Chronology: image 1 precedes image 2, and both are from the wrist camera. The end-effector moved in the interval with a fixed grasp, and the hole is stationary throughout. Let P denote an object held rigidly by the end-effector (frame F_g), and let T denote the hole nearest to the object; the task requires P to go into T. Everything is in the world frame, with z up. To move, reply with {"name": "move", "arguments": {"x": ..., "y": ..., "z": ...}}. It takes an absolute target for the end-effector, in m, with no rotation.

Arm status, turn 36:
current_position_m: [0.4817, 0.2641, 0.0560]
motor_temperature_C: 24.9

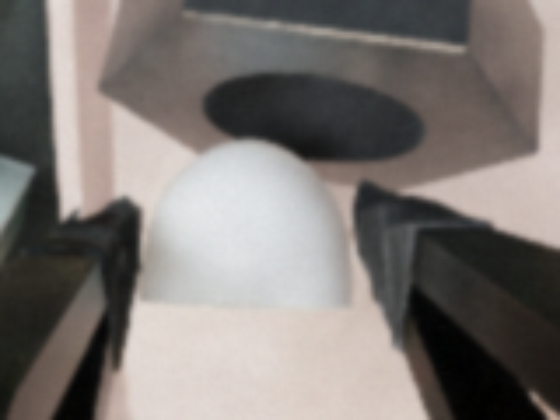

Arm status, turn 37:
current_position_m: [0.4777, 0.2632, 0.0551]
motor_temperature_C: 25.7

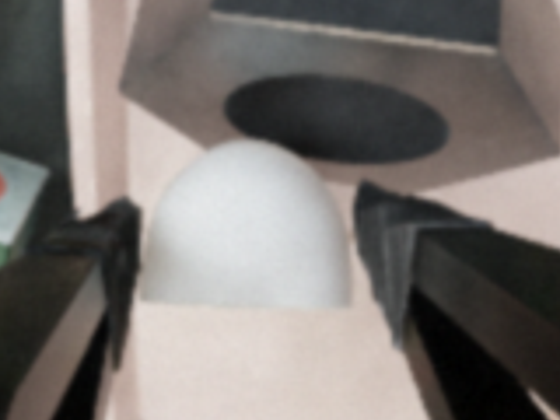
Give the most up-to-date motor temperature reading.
25.7 C
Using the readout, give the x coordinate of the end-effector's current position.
0.4777 m
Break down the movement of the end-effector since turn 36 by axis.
[-0.0040, -0.0009, -0.0009]
